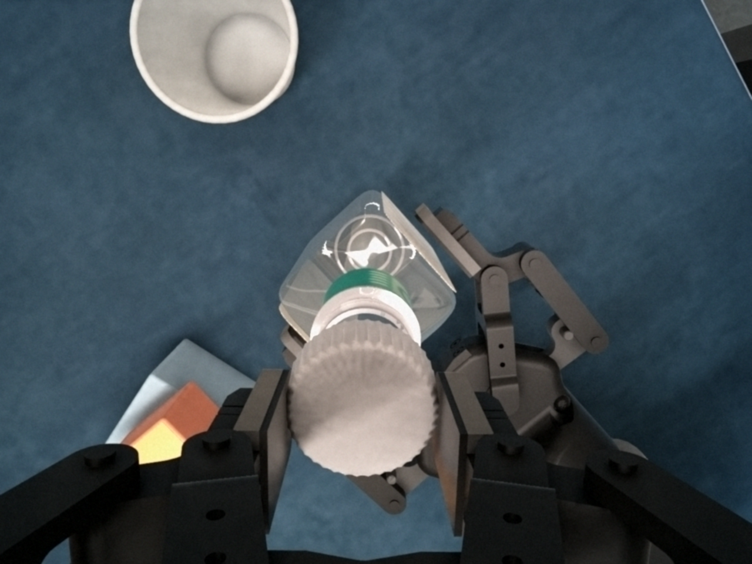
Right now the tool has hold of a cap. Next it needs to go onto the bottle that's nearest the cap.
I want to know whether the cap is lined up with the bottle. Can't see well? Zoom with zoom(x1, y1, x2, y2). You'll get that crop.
zoom(220, 210, 540, 530)
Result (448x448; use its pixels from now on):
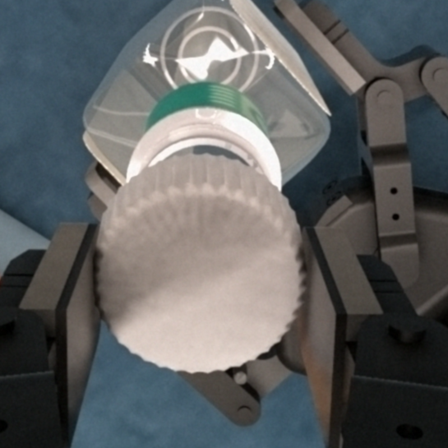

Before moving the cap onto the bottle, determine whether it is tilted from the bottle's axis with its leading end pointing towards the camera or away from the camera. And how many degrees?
6° towards

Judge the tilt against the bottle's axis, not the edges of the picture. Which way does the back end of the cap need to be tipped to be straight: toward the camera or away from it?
The back end needs to be tipped toward the camera.

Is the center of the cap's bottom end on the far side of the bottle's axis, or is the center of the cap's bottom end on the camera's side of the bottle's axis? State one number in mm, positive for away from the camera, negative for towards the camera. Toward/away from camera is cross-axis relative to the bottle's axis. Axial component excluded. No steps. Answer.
-5
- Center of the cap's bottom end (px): (199,245)
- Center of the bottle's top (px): (203,202)
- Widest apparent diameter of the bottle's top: 134 px
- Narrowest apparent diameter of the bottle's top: 125 px
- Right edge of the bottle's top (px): (270,205)
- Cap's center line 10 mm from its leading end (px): (199,273)
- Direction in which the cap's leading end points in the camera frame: [-0.02, -0.32, 0.95]
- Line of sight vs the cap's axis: 28°
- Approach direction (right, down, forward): [0.00, -0.22, 0.98]
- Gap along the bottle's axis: 39 mm
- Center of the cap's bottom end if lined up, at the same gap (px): (199,273)
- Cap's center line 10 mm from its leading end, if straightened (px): (198,267)
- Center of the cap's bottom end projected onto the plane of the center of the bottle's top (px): (202,179)
